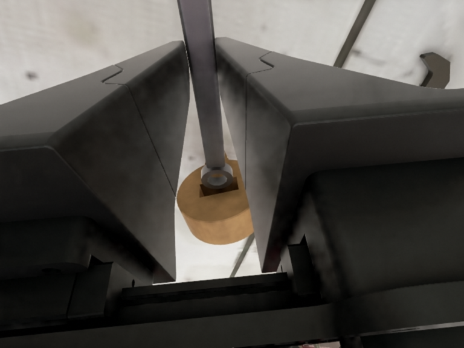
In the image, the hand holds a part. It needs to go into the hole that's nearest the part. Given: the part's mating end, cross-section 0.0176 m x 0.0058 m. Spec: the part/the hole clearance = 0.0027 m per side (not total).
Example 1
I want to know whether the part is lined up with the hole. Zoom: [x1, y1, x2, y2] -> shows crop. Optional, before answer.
[130, 70, 300, 240]
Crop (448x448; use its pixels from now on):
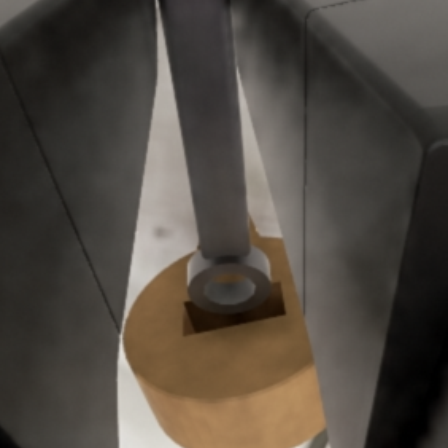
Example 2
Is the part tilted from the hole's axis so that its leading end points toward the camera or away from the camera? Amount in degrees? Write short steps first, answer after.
If it were straight, the part would be seen about 48° from end-on
It's seen about 35° from end-on
Its tail end leans 48 - 35 = 13° toward the camera, so its leading end points away from the camera
Answer: away, 13 degrees
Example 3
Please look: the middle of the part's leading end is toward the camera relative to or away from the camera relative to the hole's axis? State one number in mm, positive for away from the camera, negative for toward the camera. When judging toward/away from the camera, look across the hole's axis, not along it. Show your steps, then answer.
Leading end at (232, 302), hole at (232, 308)
Gap along the axis ≈ 1.7 mm
Pushed straight in, it lands at (233, 308)
Its miss has a component of 0.2 px toward the camera
Scale that way ≈ 2.99 px/mm
Offset = 0.2 / 2.99 = 0.1 mm
Answer: -0.1
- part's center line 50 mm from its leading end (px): (206, 127)
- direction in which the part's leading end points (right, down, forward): [0.04, 0.61, 0.79]
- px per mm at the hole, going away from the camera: 3.0
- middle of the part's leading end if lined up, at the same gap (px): (231, 302)
